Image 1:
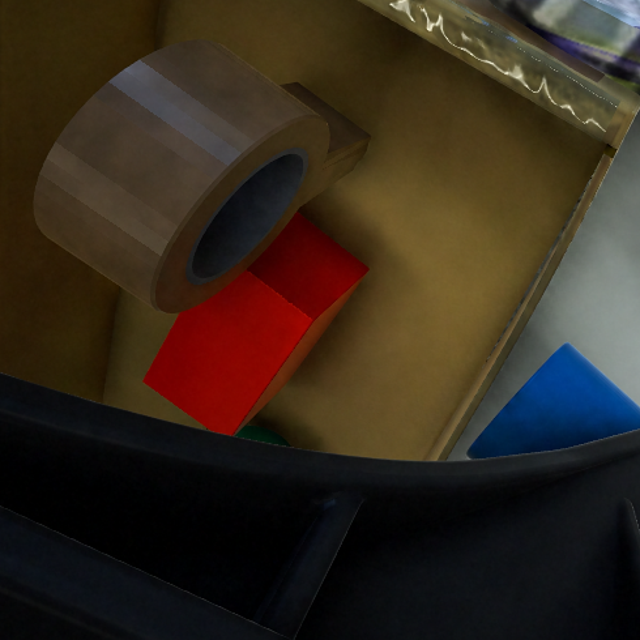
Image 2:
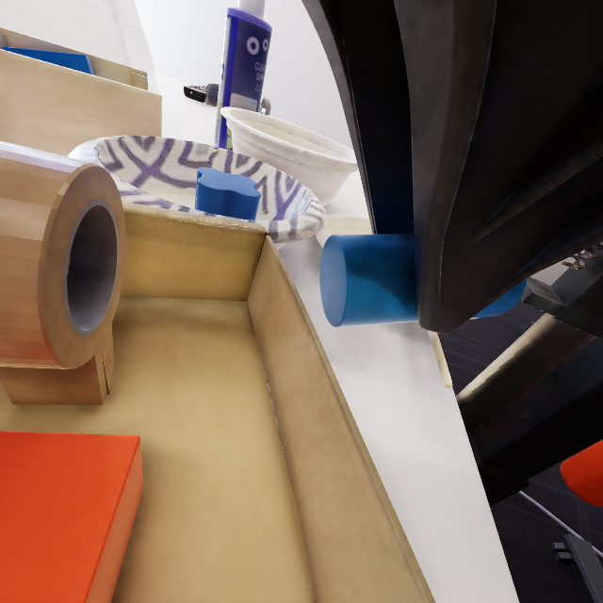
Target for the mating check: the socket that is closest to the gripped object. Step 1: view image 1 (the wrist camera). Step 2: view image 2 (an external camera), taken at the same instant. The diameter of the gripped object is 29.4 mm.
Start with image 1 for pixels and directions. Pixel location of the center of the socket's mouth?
(251, 216)

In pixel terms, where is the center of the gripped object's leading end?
(517, 395)

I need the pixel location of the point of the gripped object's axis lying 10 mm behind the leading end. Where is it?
(554, 430)

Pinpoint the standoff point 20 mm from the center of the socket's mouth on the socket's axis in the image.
(336, 275)

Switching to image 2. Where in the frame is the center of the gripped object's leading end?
(331, 281)

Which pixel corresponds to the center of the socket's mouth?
(97, 268)

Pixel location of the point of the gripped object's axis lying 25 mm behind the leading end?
(402, 278)

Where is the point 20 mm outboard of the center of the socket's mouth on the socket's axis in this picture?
(184, 280)

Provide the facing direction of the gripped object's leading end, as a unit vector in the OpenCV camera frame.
[-0.98, 0.05, -0.19]

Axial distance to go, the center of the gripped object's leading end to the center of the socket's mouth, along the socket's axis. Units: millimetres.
63.0 mm

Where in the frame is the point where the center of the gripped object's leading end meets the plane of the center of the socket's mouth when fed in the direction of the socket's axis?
(102, 244)

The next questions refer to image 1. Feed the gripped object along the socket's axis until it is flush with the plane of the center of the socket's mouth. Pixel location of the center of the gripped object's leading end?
(246, 205)

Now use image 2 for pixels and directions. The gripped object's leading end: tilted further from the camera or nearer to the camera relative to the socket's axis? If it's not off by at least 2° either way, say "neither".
Further

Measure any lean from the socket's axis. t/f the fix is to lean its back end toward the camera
false

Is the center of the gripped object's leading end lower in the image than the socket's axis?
No

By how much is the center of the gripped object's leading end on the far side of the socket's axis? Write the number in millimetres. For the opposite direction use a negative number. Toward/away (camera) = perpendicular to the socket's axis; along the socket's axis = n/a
1.7

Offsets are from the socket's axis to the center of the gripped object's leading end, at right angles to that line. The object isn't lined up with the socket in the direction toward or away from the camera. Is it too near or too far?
Too far

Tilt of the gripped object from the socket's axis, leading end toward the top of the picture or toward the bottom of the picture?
Down

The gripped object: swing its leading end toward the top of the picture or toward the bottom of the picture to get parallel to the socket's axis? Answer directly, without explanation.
Up

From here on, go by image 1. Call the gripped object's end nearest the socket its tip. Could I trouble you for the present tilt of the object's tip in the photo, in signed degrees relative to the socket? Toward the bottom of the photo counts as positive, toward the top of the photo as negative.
-8°

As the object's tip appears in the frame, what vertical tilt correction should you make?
Tip tilted down
